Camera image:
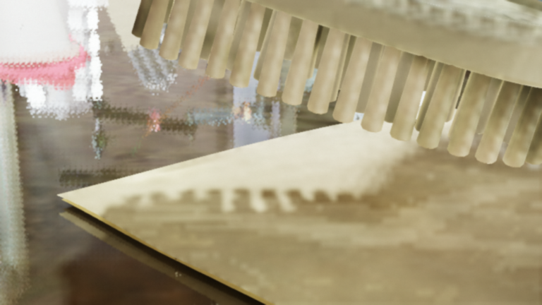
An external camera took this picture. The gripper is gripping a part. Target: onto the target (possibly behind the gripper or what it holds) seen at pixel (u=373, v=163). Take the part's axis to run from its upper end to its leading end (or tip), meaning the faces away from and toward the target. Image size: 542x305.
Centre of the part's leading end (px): [332, 85]
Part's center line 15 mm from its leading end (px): [347, 28]
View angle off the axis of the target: 73°
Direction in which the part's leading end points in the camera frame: [-0.19, 0.85, 0.50]
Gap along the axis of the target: 0.0251 m
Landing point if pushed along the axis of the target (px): [329, 183]
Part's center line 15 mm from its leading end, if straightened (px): [334, 23]

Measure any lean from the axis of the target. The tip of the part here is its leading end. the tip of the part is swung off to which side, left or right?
left

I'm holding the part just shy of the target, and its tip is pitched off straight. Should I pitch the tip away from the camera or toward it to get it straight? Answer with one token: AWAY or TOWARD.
TOWARD

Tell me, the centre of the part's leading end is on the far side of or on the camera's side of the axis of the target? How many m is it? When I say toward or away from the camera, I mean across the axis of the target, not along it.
Camera's side, 0.0197 m

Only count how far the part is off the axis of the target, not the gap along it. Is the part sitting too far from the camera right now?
No
